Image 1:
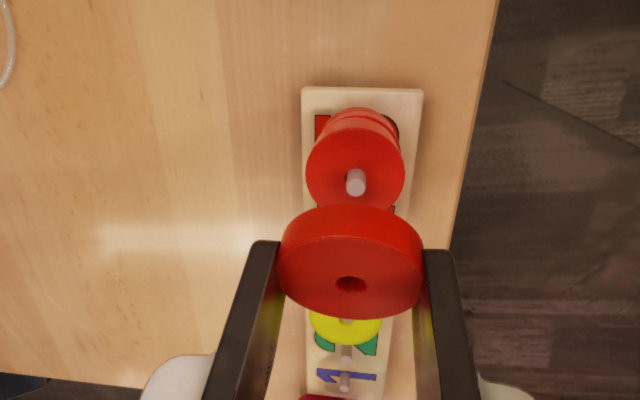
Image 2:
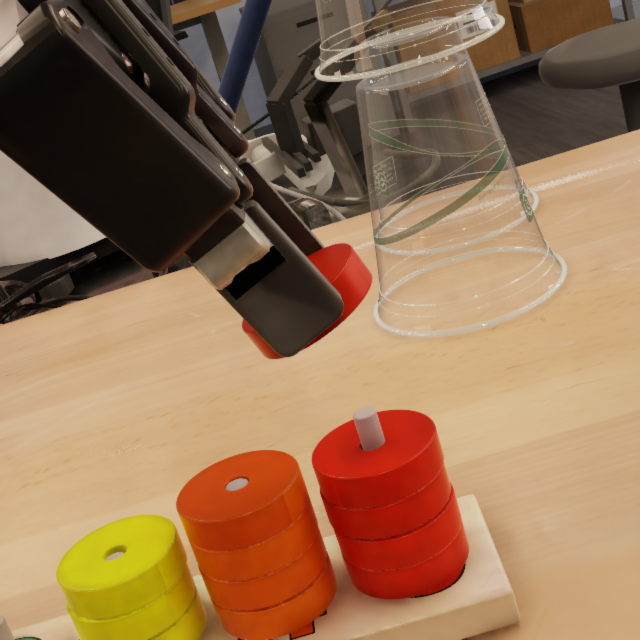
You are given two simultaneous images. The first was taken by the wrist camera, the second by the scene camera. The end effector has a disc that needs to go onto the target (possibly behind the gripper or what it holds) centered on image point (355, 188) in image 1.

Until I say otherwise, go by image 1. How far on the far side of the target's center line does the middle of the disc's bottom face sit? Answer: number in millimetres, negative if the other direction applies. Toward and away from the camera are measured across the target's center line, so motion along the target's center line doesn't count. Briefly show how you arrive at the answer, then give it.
Image 1: leading end at (351, 251), target at (355, 188)
Image 2: leading end at (317, 314), target at (363, 412)
Let g be the gap along the axis, d the offset away from image 1's camera, and s the offset to the right in image 1
s ≈ -0.2 mm
In image 1 it looks 16.6 mm out along the axis: 0.4 g + 0.92 d = 16.6
In image 2 it looks 29.0 mm out along the axis: 0.9 g + 0.01 d - 0.44 s = 29.0
Solving: g = 32.1 mm, d = 4.1 mm
Answer: 4.1
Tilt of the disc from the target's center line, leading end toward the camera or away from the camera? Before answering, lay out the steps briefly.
Leading end at (351, 251)
10 mm back along its center line: (348, 284)
If it were straight, that would be at (349, 275)
The difference has a component of 11.0 px away from the camera
At about 3.32 px/mm, that's 11.0 / 3.32 = 3.3 mm
Its tail end leans asin(3.3 / 10) = 19° that way, so its leading end points toward the camera
Answer: toward
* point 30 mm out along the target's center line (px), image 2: (334, 317)
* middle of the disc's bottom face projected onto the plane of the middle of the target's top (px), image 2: (350, 415)
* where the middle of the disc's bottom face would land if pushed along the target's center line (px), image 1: (354, 198)
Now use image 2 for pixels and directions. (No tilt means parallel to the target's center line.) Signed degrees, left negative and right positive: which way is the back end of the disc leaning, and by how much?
-19°
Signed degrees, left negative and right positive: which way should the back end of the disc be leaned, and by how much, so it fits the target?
+19°
